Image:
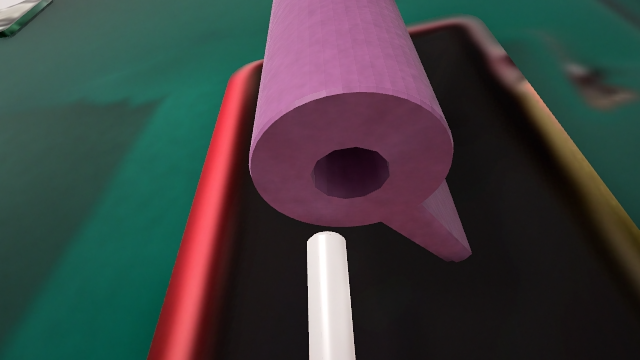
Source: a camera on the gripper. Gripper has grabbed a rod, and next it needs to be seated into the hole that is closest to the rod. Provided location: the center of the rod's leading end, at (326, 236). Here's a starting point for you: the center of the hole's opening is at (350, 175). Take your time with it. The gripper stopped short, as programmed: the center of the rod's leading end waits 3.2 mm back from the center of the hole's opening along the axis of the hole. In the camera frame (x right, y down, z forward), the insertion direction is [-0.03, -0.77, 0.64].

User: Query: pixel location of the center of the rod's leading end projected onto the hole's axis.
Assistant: (353, 198)
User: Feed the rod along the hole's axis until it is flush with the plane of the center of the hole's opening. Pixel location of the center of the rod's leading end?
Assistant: (325, 214)
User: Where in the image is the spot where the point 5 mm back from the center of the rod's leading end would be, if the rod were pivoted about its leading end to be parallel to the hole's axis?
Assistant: (327, 275)
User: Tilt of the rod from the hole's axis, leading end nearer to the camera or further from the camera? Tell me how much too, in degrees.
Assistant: nearer, 9.4°
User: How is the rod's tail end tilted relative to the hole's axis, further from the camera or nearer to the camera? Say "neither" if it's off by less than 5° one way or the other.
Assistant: further
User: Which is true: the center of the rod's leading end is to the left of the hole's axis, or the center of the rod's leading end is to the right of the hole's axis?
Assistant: left
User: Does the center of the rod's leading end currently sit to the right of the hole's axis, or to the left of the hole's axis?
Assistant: left
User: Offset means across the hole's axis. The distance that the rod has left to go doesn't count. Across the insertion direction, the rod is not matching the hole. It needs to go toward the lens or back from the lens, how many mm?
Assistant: Toward the lens, 7 mm.
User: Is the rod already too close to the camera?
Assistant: No
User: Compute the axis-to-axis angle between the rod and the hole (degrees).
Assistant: 9.4°
